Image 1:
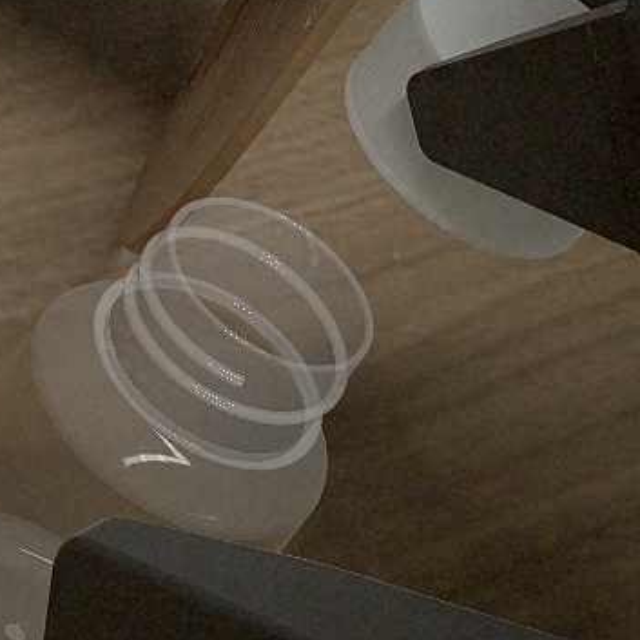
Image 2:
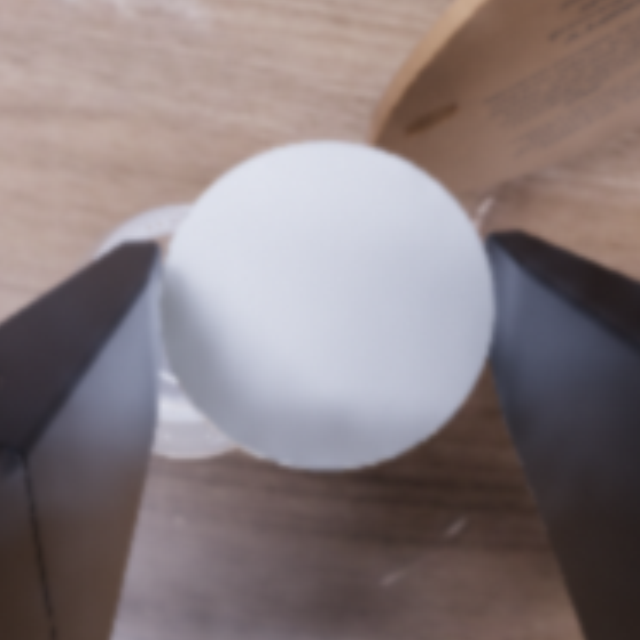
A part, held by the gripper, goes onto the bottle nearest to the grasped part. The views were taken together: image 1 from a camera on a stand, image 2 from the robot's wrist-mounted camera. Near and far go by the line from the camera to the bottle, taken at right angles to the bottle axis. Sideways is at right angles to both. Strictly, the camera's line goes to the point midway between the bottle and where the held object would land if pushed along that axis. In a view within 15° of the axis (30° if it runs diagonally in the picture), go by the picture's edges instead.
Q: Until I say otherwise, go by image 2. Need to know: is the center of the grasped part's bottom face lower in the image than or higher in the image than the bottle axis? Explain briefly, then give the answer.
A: Bottom at (313, 320), bottle at (185, 302)
Gap along the axis ≈ 24.5 mm
Pushed straight on, it lands at (294, 345)
Its miss has a component of 43.6 px toward the bottom of the picture
Scale that way ≈ 6.59 px/mm
Offset = 43.6 / 6.59 = 6.6 mm
=> lower
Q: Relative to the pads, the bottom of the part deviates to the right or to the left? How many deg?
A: 1° left
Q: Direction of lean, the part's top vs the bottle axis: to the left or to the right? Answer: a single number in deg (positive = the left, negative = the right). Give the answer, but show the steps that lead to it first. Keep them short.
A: Bottom at (313, 320)
10 mm back along its center line: (322, 310)
If it were straight, that would be at (323, 306)
The difference has a component of 1.5 px to the left
At about 8.78 px/mm, that's 1.5 / 8.78 = 0.2 mm
Its top leans asin(0.2 / 10) = 1° that way, so its bottom points to the right
=> 1
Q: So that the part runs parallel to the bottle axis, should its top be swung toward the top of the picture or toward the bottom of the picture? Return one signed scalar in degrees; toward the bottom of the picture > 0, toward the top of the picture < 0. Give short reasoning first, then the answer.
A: Bottom at (313, 320)
10 mm back along its center line: (322, 310)
If it were straight, that would be at (323, 306)
The difference has a component of 3.5 px toward the bottom of the picture
At about 8.54 px/mm, that's 3.5 / 8.54 = 0.4 mm
Its top leans asin(0.4 / 10) = 2° that way, so its bottom points toward the top of the picture
=> -2
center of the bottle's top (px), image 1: (272, 281)
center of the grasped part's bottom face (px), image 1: (464, 151)
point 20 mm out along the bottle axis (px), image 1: (350, 175)
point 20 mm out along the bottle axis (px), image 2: (184, 275)
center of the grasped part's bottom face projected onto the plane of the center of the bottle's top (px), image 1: (368, 278)
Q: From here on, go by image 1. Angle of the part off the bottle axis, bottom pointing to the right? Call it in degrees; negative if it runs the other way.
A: -2
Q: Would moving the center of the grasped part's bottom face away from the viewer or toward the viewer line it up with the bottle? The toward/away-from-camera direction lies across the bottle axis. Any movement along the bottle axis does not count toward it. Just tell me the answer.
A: toward
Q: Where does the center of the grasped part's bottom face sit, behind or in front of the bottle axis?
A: behind
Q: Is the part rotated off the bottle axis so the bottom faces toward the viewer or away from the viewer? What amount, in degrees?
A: 1° away
